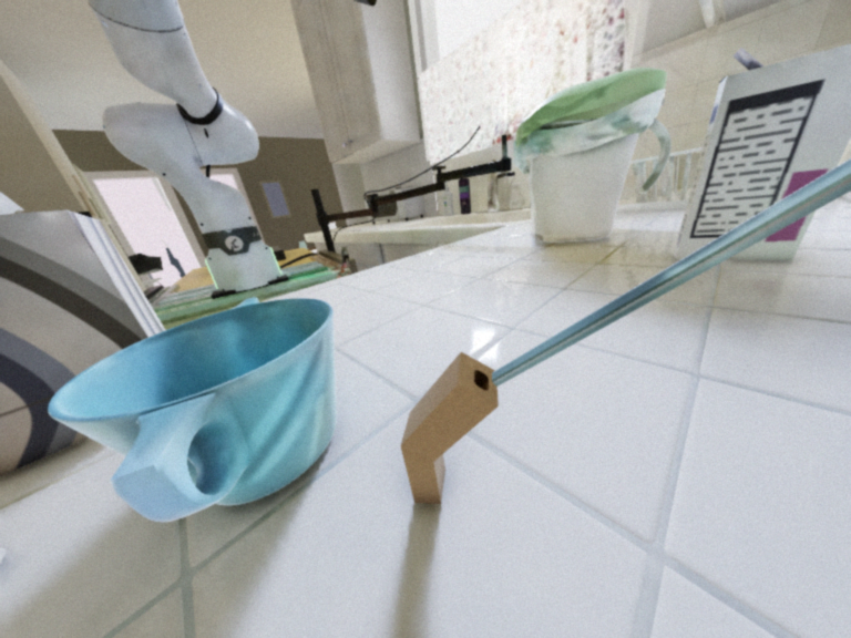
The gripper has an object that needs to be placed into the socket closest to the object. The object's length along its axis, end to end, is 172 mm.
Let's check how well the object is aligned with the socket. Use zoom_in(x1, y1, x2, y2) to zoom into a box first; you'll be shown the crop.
zoom_in(420, 310, 570, 460)
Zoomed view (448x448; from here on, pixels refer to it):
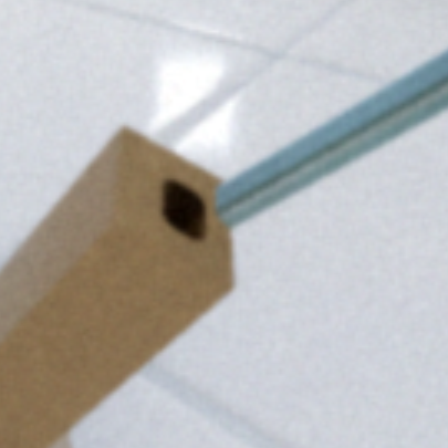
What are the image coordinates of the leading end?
(225, 207)
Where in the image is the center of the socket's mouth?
(184, 209)
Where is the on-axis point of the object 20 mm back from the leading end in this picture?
(414, 98)
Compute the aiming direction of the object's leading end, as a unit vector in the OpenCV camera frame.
[-0.63, 0.57, 0.53]
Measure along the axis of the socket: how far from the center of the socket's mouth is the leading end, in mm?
4.5 mm
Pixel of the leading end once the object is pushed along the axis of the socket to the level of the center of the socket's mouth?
(197, 233)
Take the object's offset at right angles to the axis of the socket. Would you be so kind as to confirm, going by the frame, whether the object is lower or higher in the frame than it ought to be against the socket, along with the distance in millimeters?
Lower, 2.5 mm
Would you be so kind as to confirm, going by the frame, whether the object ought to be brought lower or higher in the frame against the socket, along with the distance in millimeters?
Higher, 2.5 mm
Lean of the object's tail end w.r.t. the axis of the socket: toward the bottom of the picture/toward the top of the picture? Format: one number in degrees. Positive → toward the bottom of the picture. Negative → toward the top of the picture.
12
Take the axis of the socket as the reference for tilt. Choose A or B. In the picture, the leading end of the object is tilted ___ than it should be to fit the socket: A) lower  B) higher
B
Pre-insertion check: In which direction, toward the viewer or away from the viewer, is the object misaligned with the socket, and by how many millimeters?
Toward the viewer, 1.3 mm
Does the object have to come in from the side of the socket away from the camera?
No
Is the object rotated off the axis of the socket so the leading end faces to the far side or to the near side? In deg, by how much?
Near side, 4°
